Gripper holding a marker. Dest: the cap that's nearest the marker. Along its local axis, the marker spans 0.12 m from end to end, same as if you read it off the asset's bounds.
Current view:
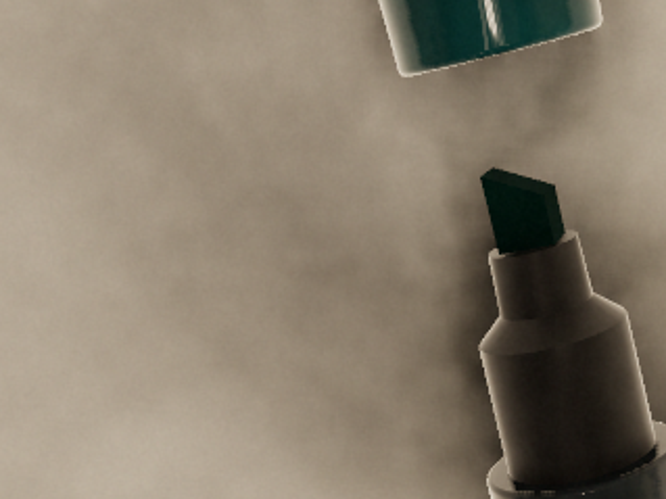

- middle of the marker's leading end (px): (504, 168)
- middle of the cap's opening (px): (501, 51)
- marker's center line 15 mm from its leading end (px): (548, 352)
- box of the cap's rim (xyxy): [417, 30, 585, 73]
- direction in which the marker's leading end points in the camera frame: [-0.25, -0.89, -0.38]
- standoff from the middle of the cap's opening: 8.2 mm
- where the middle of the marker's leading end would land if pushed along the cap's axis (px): (480, 58)
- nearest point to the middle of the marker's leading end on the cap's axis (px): (523, 157)
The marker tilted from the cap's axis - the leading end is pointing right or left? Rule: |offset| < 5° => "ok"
ok
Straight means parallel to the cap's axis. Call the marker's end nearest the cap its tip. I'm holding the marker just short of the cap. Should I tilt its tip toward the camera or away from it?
Away from the camera.
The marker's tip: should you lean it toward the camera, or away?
away
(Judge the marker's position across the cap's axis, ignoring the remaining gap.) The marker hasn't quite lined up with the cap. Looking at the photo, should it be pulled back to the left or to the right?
It should be pulled back to the right.
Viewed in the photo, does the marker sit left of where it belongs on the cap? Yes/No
Yes
